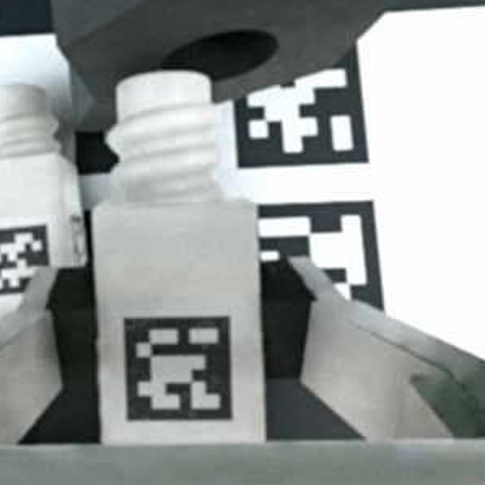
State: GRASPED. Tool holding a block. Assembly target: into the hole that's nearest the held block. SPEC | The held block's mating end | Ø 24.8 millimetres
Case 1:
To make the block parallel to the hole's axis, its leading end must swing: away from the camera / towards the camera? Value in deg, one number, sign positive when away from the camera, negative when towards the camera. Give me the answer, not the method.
+7
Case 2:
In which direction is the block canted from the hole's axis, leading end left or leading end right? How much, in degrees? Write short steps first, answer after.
Leading end at (162, 83)
50 mm back along its center line: (172, 309)
If it were straight, that would be at (193, 317)
The difference has a component of 23.1 px left
At about 4.68 px/mm, that's 23.1 / 4.68 = 4.9 mm
Its tail end leans asin(4.9 / 50) = 6° that way, so its leading end points right
Answer: right, 6°
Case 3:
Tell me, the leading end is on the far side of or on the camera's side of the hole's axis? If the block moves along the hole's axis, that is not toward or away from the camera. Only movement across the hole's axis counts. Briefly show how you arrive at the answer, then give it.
Leading end at (162, 83), hole at (216, 61)
Gap along the axis ≈ 4.0 mm
Pushed straight in, it lands at (160, 66)
Its miss has a component of 6.8 px towards the camera
Scale that way ≈ 1.84 px/mm
Offset = 6.8 / 1.84 = 3.7 mm
Answer: camera's side
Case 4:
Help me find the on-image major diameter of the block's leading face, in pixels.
92 px
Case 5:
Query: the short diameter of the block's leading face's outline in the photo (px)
23 px
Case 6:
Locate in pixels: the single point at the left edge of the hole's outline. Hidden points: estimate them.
(158, 73)
